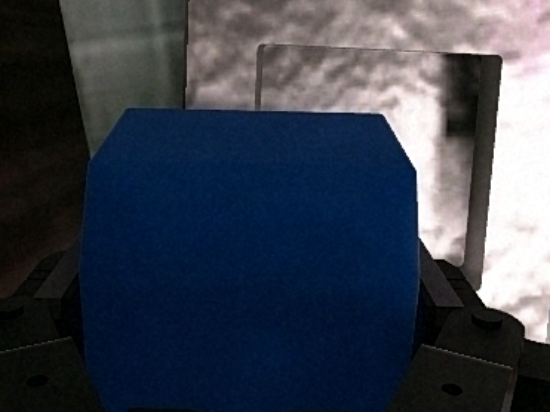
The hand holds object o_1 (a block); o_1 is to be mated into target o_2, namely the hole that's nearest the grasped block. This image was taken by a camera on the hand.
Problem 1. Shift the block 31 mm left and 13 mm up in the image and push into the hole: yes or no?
No. That move goes the wrong way. Tilt the block's rear end 4° left and 12° up in the image, pivoting on its leading end. Shift the block 31 mm right and 13 mm up in the image. Then guide it straight in.
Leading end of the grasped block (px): [252, 228]
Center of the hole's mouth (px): [370, 168]
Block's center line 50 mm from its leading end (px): [248, 351]
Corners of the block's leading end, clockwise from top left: [123, 107], [385, 113], [366, 335], [133, 330]
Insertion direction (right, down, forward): [0.09, -0.12, 0.99]
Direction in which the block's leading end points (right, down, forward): [0.01, -0.32, 0.95]
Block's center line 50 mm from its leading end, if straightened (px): [226, 300]
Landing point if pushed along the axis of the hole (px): [257, 212]
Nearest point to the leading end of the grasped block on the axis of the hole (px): [375, 180]
